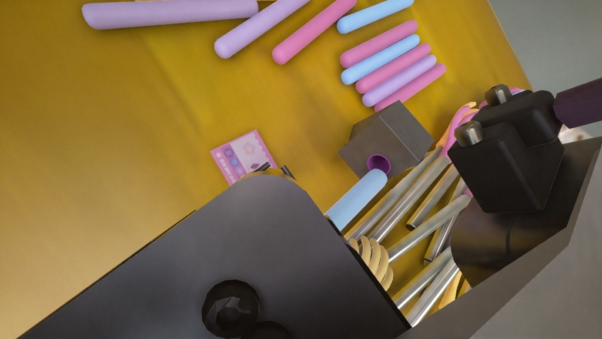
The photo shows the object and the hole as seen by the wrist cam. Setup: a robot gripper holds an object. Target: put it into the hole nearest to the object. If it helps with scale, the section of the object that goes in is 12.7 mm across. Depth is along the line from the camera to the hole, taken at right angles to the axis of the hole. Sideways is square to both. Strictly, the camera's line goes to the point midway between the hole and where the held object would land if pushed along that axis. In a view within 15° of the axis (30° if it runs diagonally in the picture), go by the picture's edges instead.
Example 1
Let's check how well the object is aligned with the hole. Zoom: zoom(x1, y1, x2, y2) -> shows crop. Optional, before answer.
zoom(320, 120, 420, 220)
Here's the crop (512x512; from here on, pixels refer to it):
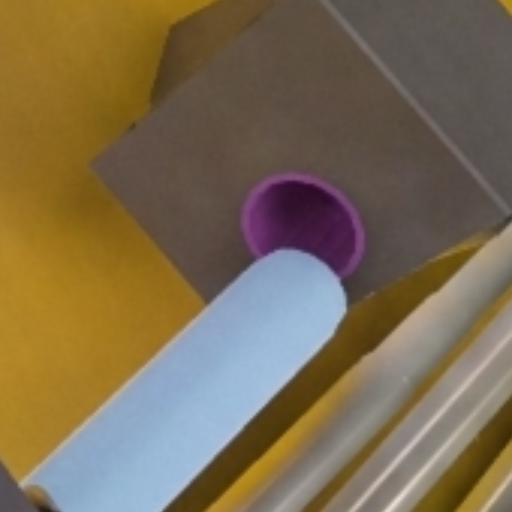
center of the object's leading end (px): (308, 283)
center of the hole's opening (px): (301, 230)
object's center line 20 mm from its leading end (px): (208, 381)
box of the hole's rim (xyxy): [249, 181, 355, 279]
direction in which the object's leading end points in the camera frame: [0.72, -0.57, 0.40]
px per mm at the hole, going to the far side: 6.5
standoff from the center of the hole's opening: 5 mm
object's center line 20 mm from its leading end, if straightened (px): (238, 364)
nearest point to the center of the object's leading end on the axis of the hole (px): (284, 249)
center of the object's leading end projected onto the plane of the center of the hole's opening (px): (324, 264)
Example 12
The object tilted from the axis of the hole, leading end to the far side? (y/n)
no
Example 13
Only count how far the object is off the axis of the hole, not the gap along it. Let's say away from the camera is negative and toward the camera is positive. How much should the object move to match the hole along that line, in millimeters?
+2 mm
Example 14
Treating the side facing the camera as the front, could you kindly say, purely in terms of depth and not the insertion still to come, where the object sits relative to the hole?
Behind it
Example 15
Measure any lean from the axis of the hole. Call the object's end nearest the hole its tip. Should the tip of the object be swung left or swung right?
It should be swung left.
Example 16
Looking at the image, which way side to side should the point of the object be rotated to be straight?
Left
